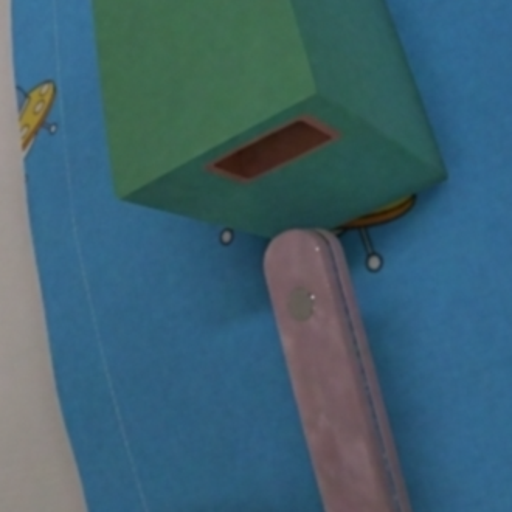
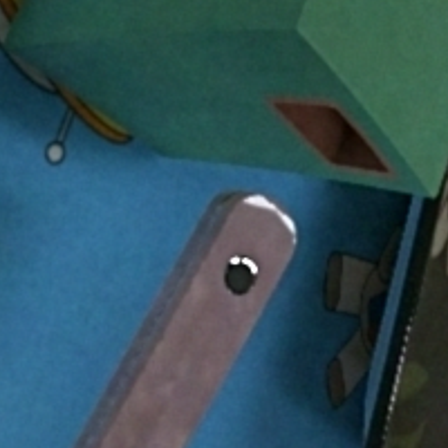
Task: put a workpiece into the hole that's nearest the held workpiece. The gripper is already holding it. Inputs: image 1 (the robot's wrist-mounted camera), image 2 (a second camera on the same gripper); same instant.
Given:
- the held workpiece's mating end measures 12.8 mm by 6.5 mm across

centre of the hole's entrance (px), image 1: (272, 151)
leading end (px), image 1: (295, 231)
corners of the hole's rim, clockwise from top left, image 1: (210, 165), (299, 118), (334, 138), (249, 179)
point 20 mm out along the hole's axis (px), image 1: (302, 268)
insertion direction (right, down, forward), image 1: [-0.24, -0.91, 0.33]
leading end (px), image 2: (266, 199)
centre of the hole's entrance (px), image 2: (333, 137)
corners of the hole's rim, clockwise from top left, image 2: (269, 101), (336, 107), (392, 173), (330, 163)
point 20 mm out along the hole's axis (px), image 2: (284, 262)
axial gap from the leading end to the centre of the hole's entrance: 12.3 mm
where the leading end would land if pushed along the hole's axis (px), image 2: (296, 126)
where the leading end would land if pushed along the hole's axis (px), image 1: (278, 164)
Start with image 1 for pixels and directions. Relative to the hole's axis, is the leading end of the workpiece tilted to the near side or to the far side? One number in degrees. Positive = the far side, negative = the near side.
-6
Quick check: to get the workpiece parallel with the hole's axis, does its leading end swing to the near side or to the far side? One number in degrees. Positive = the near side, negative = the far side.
-6
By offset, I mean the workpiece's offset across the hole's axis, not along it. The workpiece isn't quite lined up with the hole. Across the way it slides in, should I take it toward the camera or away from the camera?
toward
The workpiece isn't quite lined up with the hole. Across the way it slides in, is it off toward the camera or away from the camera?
away
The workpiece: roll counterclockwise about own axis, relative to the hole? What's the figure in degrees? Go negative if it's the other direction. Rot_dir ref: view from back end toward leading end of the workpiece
13
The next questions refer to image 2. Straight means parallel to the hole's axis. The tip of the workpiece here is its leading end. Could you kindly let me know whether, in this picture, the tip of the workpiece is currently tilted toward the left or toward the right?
The tip is tilted toward the right.
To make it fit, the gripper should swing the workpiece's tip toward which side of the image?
Left
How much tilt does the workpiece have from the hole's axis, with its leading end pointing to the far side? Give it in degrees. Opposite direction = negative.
-1
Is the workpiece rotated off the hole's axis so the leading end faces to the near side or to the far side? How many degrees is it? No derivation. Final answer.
1 degree to the near side
